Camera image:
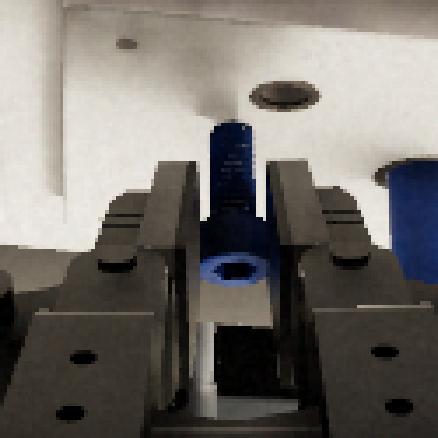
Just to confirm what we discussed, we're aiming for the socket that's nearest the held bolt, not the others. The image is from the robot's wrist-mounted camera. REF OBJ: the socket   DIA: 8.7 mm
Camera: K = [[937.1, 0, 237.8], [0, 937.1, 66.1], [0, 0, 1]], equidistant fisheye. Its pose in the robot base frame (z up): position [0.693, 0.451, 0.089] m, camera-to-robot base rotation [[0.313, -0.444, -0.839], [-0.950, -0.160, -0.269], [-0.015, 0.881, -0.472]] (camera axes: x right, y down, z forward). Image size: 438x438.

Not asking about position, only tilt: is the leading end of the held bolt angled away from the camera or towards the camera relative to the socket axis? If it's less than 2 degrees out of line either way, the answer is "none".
away
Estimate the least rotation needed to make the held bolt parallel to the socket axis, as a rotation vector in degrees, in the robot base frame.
[2, -11, 0]
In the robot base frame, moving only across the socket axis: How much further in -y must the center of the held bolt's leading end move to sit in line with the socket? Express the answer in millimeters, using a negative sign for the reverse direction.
6.5
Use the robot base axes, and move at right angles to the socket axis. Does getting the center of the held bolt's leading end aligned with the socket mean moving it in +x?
yes
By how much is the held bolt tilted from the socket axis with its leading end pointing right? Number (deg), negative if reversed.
-2.2
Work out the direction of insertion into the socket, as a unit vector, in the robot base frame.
[0.00, 0.00, -1.00]
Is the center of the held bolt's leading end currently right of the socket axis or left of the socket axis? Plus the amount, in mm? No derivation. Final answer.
left, 9.6 mm
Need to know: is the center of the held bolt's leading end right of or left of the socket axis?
left
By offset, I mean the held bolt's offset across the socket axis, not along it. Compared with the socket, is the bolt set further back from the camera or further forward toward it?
Further back
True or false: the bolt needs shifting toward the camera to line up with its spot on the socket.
True
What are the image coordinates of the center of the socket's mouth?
x=285, y=96
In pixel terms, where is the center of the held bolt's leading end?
x=231, y=131
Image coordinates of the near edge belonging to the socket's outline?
x=286, y=85
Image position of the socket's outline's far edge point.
x=284, y=107
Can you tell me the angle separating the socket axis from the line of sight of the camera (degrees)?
63.6 degrees
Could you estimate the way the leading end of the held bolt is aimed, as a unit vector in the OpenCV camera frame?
[-0.02, -0.78, 0.63]
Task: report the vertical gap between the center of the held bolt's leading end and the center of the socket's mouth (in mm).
3.3 mm
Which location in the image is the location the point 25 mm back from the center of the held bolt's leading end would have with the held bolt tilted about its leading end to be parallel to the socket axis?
x=229, y=263
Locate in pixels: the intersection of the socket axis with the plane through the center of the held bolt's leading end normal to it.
x=285, y=113
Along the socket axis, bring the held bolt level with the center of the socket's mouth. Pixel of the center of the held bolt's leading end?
x=231, y=115
